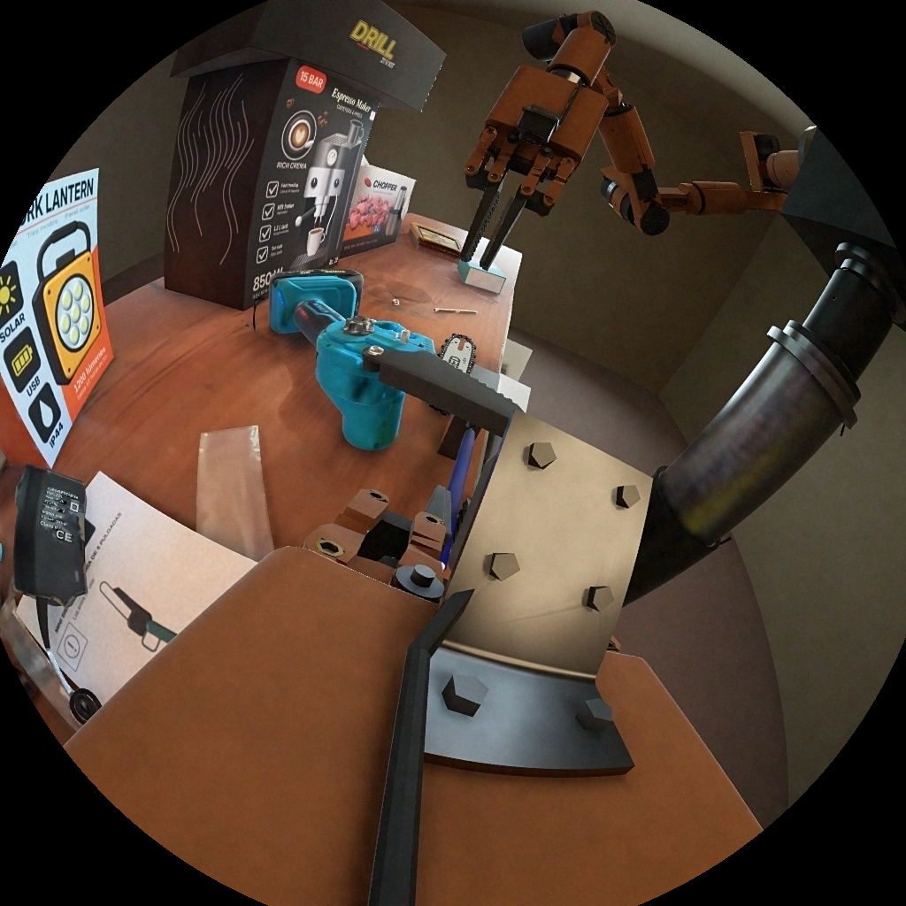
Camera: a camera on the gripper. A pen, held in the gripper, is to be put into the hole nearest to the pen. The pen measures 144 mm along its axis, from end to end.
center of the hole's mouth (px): (470, 422)
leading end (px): (471, 428)
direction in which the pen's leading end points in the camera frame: [0.13, -0.50, 0.86]
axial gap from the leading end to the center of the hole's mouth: 7.6 mm
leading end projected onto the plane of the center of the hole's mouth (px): (472, 423)
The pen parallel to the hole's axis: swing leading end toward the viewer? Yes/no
yes
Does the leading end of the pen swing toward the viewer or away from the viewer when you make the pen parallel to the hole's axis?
toward
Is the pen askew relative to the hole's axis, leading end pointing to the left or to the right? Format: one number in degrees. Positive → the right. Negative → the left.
-1
